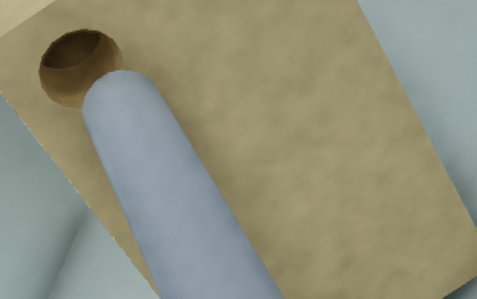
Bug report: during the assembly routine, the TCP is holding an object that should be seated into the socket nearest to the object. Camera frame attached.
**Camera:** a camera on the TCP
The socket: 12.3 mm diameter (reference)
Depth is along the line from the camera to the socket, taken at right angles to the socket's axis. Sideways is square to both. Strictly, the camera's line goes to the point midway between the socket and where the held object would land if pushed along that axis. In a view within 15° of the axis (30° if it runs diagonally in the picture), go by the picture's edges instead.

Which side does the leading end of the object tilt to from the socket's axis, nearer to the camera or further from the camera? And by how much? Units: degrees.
further, 1 deg
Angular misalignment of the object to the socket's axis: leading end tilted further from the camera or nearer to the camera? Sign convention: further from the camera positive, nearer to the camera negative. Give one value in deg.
1
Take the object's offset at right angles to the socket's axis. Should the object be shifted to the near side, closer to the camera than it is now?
Yes
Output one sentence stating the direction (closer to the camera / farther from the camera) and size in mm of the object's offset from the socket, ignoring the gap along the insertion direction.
The object is 3.7 mm farther from the camera.
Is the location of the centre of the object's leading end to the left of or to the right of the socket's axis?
right
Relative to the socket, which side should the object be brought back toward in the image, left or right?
Left
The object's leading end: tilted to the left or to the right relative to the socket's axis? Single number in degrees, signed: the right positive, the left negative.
1
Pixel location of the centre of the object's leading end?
(118, 100)
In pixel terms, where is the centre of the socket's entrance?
(81, 69)
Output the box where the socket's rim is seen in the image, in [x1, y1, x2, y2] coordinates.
[38, 28, 124, 108]
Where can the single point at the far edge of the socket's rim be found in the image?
(99, 102)
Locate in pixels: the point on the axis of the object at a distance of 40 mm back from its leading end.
(205, 267)
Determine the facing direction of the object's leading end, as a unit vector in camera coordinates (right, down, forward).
[-0.21, -0.41, 0.89]
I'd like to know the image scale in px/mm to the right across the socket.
7.0
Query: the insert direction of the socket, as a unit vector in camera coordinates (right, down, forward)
[-0.23, -0.42, 0.88]
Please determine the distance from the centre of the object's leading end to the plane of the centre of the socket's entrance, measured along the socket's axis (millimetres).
6.3 mm
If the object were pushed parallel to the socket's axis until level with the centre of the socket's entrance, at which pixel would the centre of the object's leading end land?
(107, 81)
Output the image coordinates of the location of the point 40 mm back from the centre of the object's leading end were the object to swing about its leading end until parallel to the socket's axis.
(210, 269)
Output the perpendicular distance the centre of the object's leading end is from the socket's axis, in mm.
4.5 mm
